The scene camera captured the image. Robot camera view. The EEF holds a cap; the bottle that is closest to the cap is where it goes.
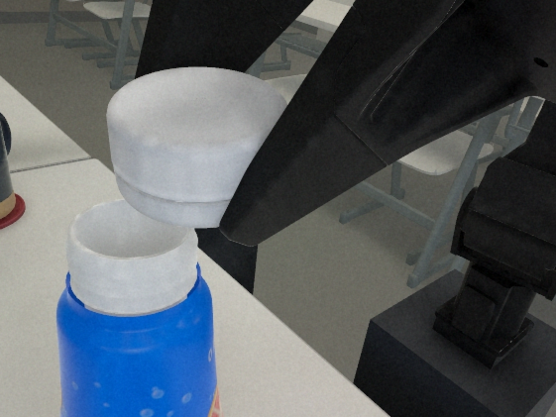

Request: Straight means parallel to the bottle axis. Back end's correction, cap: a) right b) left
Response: a
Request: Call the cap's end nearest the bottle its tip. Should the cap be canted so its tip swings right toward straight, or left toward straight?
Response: Left
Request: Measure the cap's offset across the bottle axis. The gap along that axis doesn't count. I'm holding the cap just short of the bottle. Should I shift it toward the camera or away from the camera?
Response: I should shift it away from the camera.
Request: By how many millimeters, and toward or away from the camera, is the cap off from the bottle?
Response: 9 mm toward the camera.
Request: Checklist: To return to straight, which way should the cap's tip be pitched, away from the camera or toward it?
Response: The tip should be pitched 9° toward the camera.
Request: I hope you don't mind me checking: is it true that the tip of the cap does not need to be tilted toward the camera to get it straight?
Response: No
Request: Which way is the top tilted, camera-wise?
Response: Toward the camera.
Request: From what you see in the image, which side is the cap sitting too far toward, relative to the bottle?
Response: The right
